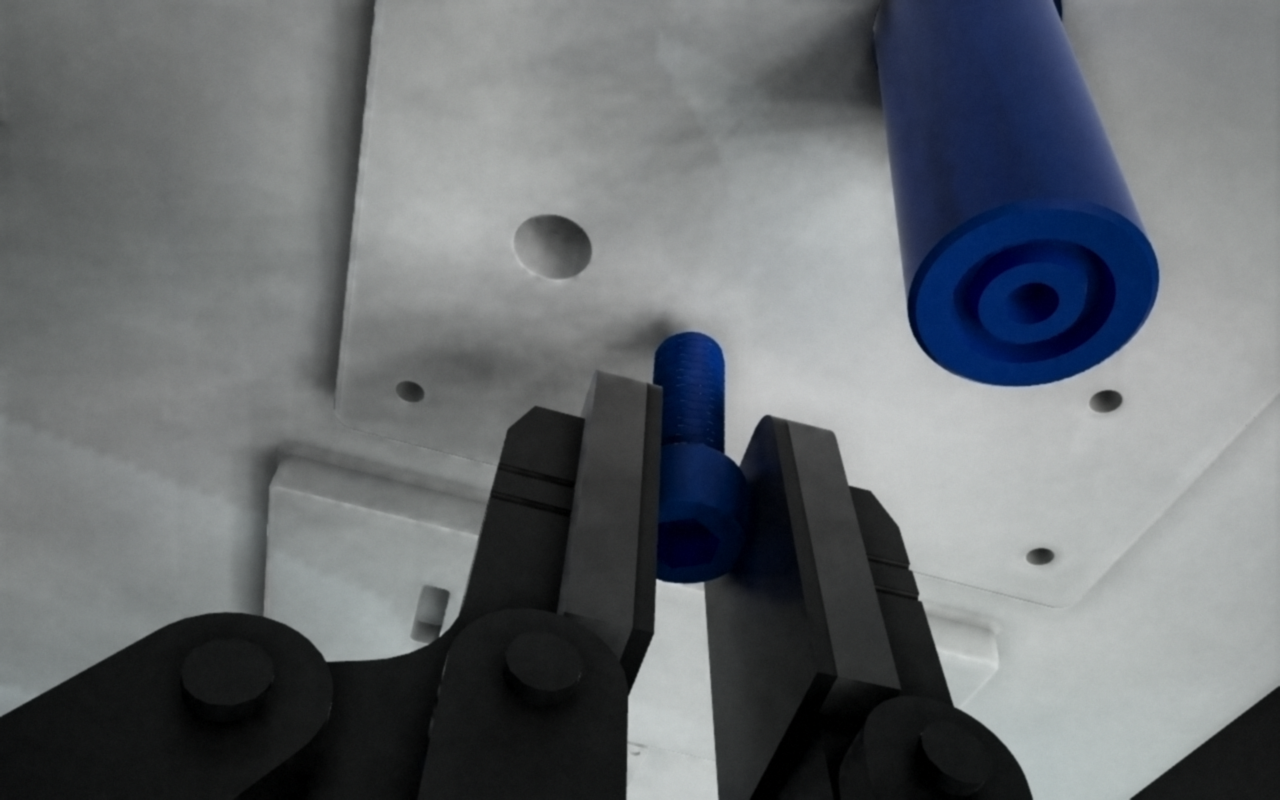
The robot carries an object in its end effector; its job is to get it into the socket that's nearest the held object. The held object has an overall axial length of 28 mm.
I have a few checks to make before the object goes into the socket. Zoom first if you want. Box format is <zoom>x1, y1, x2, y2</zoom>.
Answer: <zoom>460, 60, 990, 590</zoom>
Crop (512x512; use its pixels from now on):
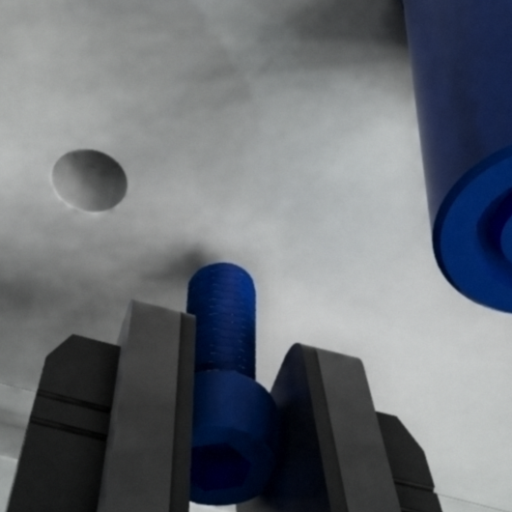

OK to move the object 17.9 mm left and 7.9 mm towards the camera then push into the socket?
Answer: Not yet. Swing the object's back end 2° left, pivoting on its leading end. Then make that move, and slide it straight in.

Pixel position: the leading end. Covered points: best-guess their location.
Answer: [221, 289]

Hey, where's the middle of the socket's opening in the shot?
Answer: [89, 182]

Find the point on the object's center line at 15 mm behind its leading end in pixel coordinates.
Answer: [218, 377]

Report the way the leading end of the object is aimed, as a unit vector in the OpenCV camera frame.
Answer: [0.06, -0.68, 0.73]

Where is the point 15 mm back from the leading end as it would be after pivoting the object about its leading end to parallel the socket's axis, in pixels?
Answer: [212, 378]

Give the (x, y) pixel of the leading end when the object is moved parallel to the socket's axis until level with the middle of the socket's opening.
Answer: [224, 258]

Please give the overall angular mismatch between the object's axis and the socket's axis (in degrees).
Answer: 3
